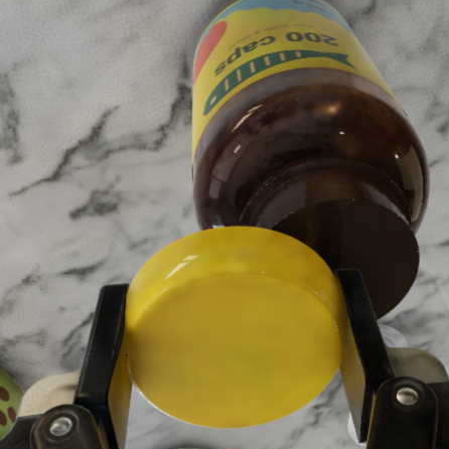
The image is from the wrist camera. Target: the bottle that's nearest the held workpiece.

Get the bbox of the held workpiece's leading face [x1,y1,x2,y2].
[124, 225, 339, 388]
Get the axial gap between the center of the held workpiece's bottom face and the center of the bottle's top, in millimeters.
12
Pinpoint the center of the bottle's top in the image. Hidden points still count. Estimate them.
[335, 271]
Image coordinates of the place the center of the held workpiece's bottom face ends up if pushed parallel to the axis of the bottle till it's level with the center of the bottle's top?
[231, 281]
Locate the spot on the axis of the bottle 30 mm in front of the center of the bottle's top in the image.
[359, 353]
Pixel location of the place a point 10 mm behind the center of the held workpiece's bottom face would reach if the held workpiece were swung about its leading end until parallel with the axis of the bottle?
[235, 342]
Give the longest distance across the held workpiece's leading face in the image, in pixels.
216
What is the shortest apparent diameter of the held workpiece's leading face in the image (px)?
162
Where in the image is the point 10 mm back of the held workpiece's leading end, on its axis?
[235, 341]
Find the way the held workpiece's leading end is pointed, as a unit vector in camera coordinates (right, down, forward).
[-0.10, -0.47, 0.88]
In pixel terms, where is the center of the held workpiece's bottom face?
[233, 313]
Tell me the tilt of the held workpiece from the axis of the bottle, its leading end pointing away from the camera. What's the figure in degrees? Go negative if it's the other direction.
1
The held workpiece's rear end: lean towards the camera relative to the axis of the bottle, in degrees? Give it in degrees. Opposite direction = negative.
1
